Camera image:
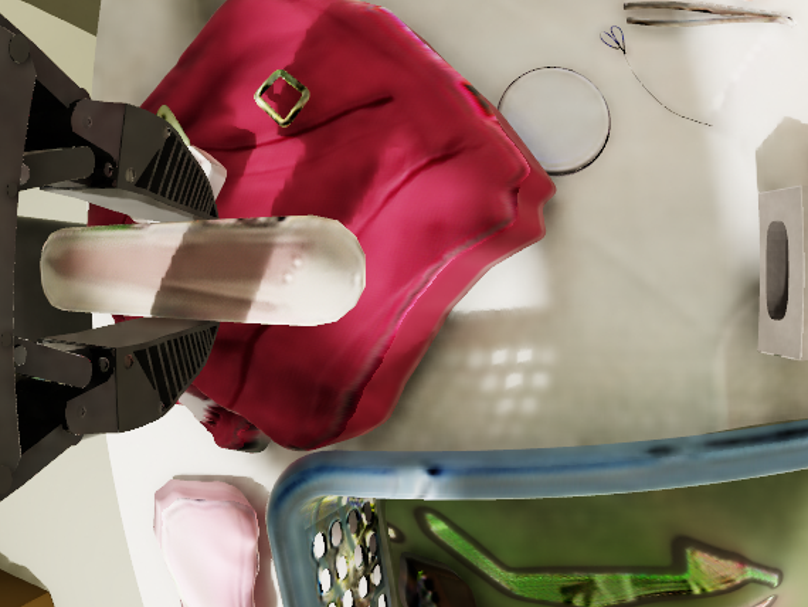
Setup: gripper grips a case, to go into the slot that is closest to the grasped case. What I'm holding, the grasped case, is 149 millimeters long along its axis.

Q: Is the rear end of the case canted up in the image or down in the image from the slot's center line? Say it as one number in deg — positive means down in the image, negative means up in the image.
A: 0
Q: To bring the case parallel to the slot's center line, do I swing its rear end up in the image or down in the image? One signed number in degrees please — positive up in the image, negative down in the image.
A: 0
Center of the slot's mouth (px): (777, 270)
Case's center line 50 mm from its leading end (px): (222, 270)
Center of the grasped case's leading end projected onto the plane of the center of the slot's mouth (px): (773, 269)
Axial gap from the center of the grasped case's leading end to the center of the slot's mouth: 150.1 mm
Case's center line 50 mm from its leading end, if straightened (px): (199, 270)
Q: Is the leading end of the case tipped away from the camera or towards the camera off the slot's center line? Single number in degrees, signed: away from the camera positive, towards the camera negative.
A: -20
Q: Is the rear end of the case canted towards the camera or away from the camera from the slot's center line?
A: Away
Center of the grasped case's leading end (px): (363, 270)
